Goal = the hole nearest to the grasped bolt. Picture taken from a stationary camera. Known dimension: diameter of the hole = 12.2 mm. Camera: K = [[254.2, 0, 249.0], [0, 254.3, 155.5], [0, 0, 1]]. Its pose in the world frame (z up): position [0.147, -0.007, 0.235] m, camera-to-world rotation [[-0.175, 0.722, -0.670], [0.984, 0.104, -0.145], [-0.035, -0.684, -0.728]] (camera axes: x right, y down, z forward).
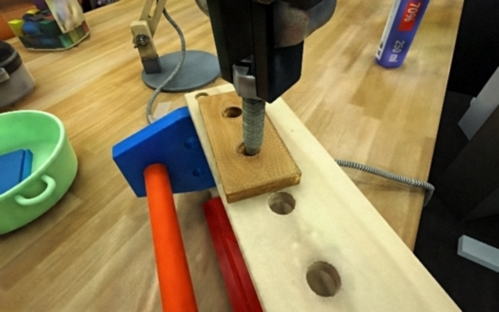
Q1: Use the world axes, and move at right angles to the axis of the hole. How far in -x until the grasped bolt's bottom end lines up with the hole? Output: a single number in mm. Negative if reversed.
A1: 3.9
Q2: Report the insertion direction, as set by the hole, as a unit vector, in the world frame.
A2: [0.00, 0.00, -1.00]
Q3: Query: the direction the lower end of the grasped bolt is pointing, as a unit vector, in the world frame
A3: [-0.03, -0.05, -1.00]
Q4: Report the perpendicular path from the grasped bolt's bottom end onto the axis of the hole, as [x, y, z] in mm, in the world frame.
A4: [-3.9, -2.6, 0.0]
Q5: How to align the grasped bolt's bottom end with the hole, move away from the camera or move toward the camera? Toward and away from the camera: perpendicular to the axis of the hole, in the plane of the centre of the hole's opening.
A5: away
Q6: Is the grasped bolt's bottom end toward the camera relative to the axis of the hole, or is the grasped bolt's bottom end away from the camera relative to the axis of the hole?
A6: toward
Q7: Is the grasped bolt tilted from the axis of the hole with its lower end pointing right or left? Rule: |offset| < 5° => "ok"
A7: ok
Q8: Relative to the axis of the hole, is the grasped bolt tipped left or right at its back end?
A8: right
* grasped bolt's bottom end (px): (252,150)
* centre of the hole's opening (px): (249,148)
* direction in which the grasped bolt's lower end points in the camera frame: [-0.01, 0.66, 0.75]
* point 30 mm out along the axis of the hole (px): (247,105)
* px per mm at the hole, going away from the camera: 1.2
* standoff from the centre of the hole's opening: 2.6 mm
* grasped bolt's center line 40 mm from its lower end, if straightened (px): (250,87)
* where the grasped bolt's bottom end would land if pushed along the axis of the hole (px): (252,153)
